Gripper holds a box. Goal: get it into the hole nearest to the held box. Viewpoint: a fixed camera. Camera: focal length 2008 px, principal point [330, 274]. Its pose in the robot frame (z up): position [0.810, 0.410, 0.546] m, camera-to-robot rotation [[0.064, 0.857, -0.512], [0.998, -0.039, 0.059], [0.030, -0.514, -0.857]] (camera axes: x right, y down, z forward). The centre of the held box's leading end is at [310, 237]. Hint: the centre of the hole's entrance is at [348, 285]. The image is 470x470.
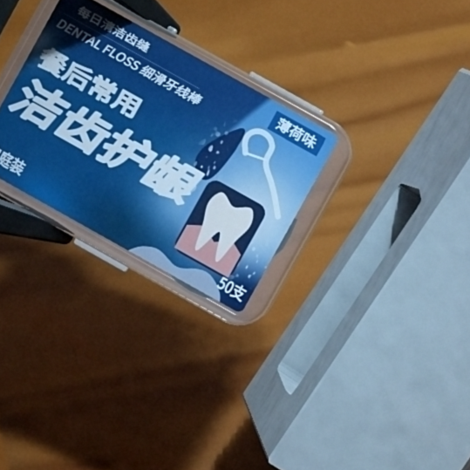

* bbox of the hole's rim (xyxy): [275, 178, 425, 398]
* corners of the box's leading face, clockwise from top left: [354, 148], [358, 155], [267, 321], [259, 323]
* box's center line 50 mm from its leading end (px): [144, 146]
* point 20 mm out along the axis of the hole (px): [285, 244]
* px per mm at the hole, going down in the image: 3.8
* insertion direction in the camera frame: [0.82, 0.53, 0.21]
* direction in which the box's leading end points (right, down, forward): [0.88, 0.48, -0.04]
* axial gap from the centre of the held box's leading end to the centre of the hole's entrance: 15.5 mm
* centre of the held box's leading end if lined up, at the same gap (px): [300, 254]
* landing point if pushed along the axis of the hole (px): [358, 268]
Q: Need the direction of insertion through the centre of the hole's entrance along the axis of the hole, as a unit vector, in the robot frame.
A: [0.40, 0.81, -0.43]
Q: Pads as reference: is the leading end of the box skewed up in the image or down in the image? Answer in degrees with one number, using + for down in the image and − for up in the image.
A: 0
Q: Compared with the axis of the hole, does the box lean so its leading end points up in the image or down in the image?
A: up
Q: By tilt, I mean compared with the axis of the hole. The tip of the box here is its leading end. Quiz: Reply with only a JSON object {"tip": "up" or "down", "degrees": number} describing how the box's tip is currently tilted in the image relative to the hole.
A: {"tip": "up", "degrees": 4}
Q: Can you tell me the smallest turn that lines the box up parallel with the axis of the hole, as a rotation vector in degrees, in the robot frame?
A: [-12, 8, 3]
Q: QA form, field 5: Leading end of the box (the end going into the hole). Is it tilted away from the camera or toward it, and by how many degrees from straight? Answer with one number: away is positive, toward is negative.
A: -14°
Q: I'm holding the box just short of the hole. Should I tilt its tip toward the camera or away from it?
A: Away from the camera.
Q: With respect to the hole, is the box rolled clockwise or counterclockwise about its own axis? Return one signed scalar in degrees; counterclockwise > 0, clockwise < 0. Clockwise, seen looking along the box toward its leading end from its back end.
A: 3
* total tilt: 15 degrees
